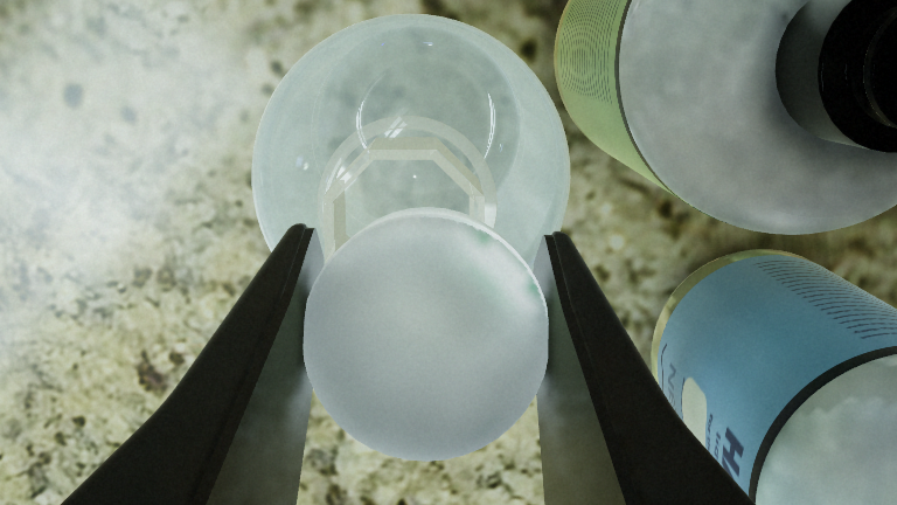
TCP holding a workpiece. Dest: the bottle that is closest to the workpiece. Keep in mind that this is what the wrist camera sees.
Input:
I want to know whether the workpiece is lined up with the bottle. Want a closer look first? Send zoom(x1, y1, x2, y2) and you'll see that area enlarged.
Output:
zoom(220, 15, 710, 505)
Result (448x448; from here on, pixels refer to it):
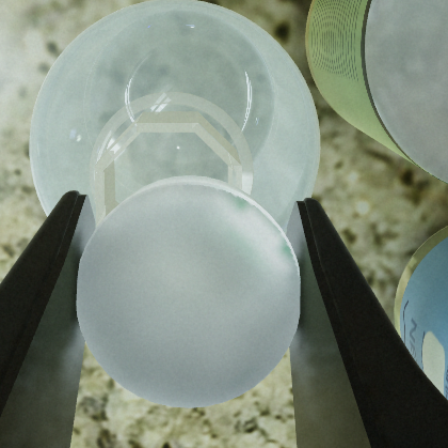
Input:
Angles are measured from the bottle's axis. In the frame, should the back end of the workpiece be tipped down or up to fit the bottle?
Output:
down
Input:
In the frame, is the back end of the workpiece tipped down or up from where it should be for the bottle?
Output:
up
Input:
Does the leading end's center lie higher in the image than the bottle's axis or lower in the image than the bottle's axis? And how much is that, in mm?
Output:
lower, 10.4 mm
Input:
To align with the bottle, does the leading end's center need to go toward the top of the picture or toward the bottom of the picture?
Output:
up
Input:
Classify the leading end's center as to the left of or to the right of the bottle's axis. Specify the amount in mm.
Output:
right, 3.2 mm
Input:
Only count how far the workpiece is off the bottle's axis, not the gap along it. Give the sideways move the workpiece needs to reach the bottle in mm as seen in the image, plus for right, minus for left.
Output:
-3.2 mm
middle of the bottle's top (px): [168, 195]
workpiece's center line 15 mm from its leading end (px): [189, 292]
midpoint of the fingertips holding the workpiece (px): [182, 208]
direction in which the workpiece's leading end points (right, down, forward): [-0.02, -0.07, 1.00]
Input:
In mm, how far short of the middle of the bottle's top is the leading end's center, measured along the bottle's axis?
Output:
Unclear when looking along the axis: about 0 to 10 mm. A side view would help.
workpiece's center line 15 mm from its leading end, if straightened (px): [189, 310]
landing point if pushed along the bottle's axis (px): [190, 262]
